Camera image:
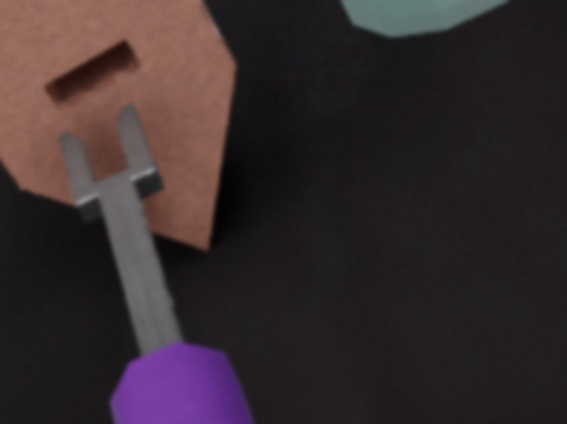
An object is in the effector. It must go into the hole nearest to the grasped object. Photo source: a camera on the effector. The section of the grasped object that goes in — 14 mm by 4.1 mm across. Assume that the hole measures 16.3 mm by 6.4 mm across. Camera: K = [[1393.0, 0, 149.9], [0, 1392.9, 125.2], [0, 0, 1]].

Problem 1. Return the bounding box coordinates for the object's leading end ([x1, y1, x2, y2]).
[57, 101, 141, 152]
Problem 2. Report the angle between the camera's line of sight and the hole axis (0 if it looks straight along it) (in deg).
29°
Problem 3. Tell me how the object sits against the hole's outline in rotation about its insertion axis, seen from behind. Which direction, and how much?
Clockwise, 6 degrees
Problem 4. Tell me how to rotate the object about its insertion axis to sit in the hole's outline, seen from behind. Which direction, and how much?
Counterclockwise, 6 degrees
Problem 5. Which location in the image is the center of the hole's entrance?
(93,76)
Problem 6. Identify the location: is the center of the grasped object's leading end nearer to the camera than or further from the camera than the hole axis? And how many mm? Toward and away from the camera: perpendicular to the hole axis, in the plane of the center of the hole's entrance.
further, 8 mm
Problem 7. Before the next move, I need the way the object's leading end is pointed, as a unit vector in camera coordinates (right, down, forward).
[-0.18, -0.50, 0.85]
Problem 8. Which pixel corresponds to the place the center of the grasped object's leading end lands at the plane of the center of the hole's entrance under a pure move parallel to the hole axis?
(97,118)
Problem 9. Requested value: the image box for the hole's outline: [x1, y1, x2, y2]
[42, 38, 143, 113]
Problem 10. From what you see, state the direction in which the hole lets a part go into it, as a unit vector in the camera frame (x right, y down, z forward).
[-0.17, -0.49, 0.85]
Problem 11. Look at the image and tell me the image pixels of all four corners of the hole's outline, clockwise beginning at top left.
(42,86), (125,38), (143,67), (61,113)
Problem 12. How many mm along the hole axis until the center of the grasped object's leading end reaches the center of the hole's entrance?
3 mm
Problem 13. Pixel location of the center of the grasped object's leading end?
(99,127)
